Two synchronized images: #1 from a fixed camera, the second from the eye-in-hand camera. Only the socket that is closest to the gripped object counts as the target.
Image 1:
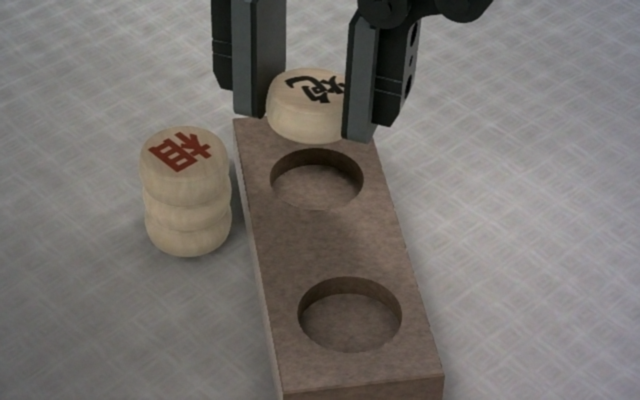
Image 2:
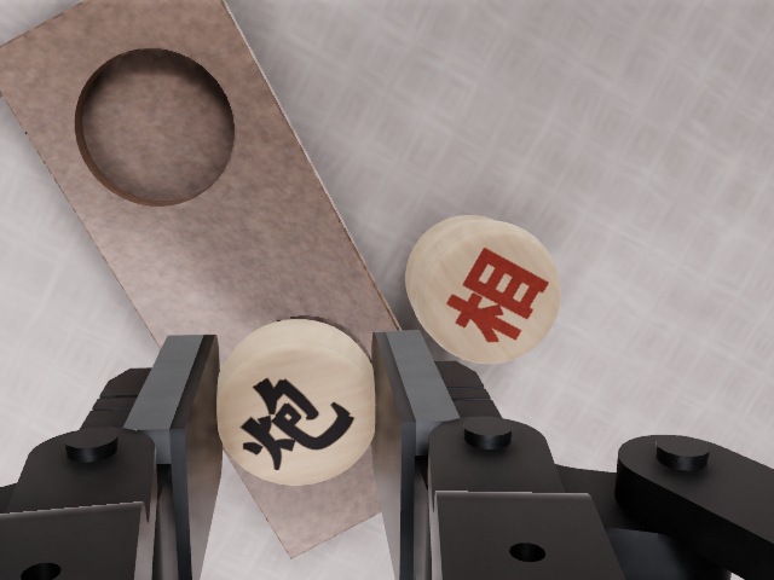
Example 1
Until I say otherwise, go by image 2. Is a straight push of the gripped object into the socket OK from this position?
No. Tilt the gripped object's back end 8 degrees toward the camera, pivoting on its leading end. Move the gripped object 0.0011 m right and 0.0102 m away from the camera. Then guide it straight in.
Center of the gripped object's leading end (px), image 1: [311, 122]
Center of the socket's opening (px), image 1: [316, 178]
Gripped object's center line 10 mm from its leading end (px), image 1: [313, 90]
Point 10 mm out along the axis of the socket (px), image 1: [317, 151]
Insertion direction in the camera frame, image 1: [-0.02, 0.74, 0.67]
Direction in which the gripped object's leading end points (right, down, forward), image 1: [-0.07, 0.82, 0.56]
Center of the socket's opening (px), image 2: [303, 384]
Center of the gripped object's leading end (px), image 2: [297, 385]
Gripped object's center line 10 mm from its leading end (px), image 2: [297, 417]
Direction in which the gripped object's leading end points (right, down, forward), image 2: [-0.09, -0.38, 0.92]
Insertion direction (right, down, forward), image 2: [-0.11, -0.24, 0.96]
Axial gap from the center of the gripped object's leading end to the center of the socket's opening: 0.0281 m
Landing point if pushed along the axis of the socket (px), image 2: [295, 332]
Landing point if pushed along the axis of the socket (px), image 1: [309, 201]

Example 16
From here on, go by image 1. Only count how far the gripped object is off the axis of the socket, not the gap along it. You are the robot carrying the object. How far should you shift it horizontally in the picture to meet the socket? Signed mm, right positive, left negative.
+1.8 mm

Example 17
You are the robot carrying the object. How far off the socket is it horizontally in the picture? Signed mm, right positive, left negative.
-1.8 mm
